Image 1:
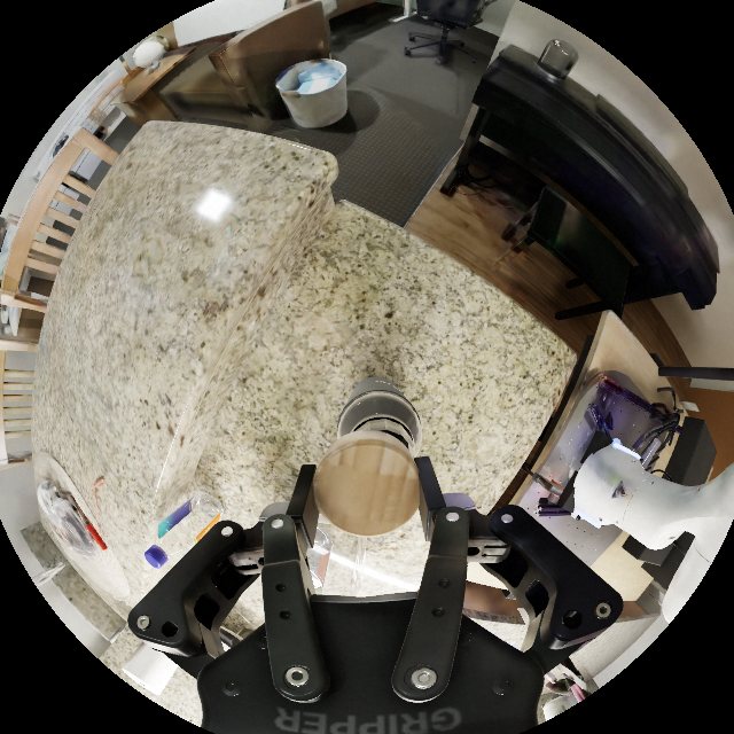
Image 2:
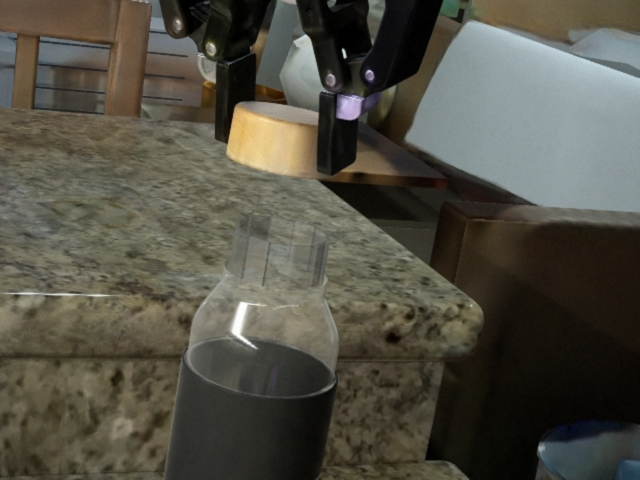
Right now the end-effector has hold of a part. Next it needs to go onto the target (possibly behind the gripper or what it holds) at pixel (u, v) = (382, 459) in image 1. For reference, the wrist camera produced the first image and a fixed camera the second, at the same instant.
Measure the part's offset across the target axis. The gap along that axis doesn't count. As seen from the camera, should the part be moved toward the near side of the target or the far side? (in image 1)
far

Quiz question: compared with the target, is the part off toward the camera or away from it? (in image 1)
Toward it

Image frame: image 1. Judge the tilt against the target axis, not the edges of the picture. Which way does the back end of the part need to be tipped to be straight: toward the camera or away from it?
The back end needs to be tipped away from the camera.

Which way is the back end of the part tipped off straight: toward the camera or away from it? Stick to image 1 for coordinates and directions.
The back end is tipped toward the camera.

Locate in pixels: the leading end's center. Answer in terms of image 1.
(368,475)

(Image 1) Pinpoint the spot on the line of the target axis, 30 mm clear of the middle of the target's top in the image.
(384,480)

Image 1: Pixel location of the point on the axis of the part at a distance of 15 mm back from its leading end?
(367,486)

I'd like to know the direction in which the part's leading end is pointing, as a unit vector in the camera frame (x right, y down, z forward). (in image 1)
[0.02, 0.02, 1.00]

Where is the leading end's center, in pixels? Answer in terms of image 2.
(281,164)

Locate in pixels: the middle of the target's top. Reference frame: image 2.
(283,230)

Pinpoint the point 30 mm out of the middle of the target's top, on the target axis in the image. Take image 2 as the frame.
(293,165)

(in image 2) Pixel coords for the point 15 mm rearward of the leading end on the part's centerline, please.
(287,131)

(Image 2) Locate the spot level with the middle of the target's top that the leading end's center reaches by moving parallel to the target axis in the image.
(271,224)

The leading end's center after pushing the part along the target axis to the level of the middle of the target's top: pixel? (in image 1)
(368,456)

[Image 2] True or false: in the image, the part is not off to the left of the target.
False
